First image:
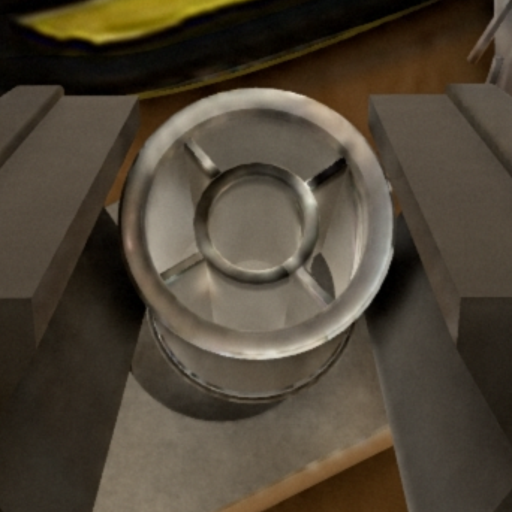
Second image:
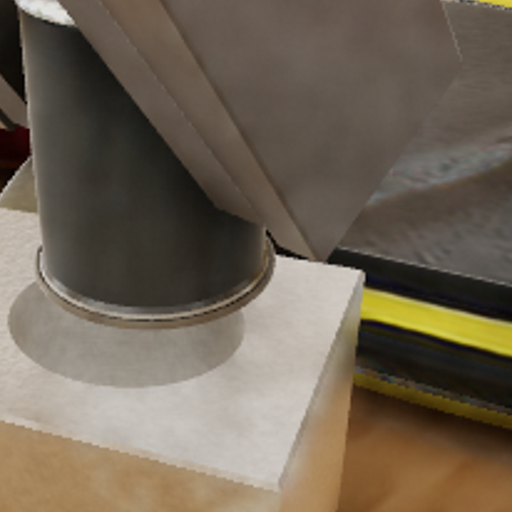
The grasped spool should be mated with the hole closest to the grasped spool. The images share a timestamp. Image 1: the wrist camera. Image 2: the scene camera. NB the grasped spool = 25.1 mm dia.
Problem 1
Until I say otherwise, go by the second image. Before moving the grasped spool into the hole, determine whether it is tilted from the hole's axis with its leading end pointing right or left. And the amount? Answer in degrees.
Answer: 3 degrees right
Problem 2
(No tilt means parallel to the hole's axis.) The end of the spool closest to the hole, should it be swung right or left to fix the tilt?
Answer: It should be swung left.
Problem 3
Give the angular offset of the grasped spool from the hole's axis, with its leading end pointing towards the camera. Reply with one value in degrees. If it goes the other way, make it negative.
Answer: -3
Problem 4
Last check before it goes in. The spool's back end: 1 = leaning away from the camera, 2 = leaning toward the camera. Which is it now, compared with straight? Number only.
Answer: 2
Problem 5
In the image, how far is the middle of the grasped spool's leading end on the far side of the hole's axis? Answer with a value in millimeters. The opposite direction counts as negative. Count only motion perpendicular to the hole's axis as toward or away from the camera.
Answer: -2.6
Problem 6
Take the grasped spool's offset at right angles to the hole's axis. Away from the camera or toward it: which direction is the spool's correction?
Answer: Away from the camera.
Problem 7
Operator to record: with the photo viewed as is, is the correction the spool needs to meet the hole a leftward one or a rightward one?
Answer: Leftward
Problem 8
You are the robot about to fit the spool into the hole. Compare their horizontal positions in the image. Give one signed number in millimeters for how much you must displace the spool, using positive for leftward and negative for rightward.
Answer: +2.9 mm
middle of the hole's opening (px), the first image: [220, 319]
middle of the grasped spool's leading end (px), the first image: [252, 297]
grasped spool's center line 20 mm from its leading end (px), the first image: [254, 257]
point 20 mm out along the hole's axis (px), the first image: [218, 271]
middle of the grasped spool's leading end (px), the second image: [152, 261]
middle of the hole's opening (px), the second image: [124, 318]
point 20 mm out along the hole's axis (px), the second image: [126, 159]
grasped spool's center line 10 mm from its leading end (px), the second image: [148, 180]
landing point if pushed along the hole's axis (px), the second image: [150, 332]
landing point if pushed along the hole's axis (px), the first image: [251, 317]
